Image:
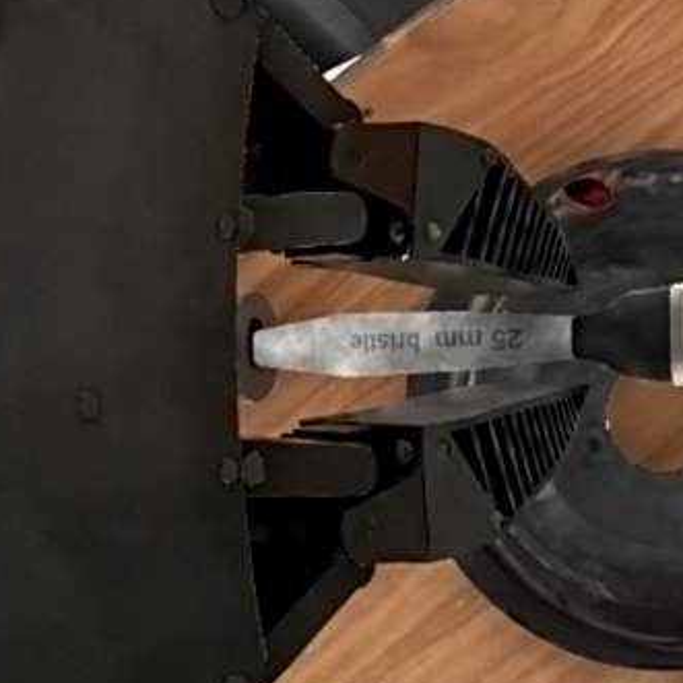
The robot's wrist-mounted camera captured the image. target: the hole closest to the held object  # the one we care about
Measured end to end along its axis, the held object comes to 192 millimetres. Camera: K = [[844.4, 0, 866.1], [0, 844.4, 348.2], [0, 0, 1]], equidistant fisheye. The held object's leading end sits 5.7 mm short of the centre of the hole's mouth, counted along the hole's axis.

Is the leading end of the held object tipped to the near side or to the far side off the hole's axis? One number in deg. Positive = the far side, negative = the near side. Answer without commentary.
14
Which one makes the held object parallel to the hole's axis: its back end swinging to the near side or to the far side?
far side
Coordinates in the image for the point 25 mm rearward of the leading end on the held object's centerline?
(330, 345)
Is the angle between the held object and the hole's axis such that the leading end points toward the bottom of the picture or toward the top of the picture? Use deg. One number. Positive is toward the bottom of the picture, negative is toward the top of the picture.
1
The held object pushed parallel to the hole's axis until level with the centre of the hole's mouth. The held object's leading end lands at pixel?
(243, 348)
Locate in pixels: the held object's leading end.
(261, 348)
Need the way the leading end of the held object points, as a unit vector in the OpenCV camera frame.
[-1.00, 0.02, 0.03]
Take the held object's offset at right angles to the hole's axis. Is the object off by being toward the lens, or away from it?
Toward the lens, 7.0 mm.
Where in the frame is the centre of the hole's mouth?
(255, 346)
